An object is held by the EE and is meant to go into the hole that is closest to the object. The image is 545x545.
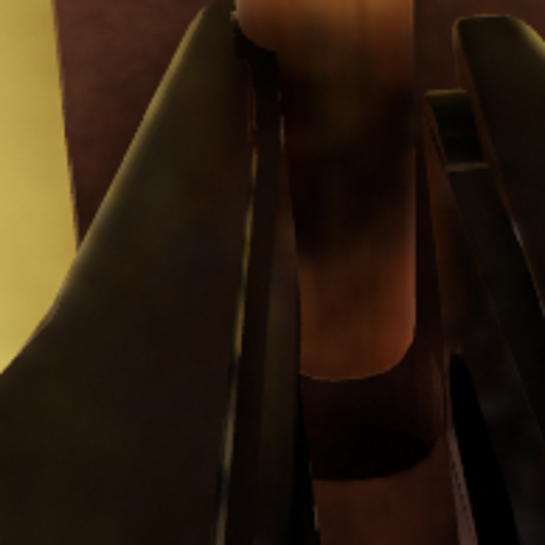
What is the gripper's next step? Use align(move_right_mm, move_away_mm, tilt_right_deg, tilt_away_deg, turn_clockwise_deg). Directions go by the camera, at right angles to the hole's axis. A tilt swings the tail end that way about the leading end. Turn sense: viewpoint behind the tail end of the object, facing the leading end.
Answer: align(0.1, -2.5, -1, 0, 0)
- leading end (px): (343, 326)
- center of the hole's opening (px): (353, 399)
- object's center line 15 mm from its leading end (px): (334, 169)
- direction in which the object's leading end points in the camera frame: [0.05, 0.54, 0.84]
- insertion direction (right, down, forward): [0.06, 0.54, 0.84]
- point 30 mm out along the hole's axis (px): (323, 70)
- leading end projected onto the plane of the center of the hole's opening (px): (346, 356)
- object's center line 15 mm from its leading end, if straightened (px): (329, 169)
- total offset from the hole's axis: 2 mm
